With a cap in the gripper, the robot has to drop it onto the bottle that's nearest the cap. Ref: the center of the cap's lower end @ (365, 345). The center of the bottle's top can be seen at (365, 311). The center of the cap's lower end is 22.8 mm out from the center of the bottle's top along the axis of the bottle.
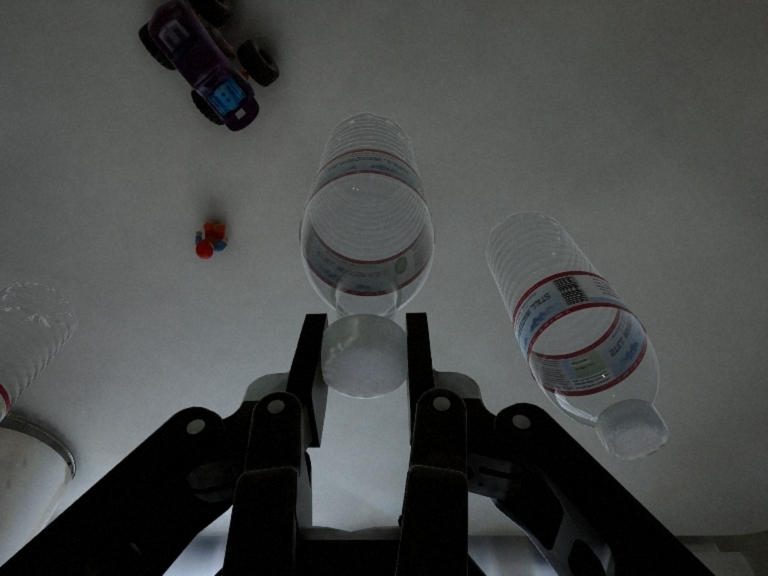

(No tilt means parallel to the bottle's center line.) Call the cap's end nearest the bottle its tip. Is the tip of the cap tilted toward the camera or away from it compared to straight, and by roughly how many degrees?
Toward the camera, 7°
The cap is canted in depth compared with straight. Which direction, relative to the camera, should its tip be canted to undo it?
Away from the camera
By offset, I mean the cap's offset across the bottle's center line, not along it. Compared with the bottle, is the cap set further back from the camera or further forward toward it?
Further forward
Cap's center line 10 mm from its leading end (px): (364, 368)
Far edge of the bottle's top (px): (364, 335)
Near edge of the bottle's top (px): (366, 284)
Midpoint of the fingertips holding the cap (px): (366, 334)
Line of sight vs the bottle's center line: 35 degrees
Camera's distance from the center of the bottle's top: 17.0 cm
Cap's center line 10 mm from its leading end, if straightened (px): (364, 365)
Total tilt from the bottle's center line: 7 degrees
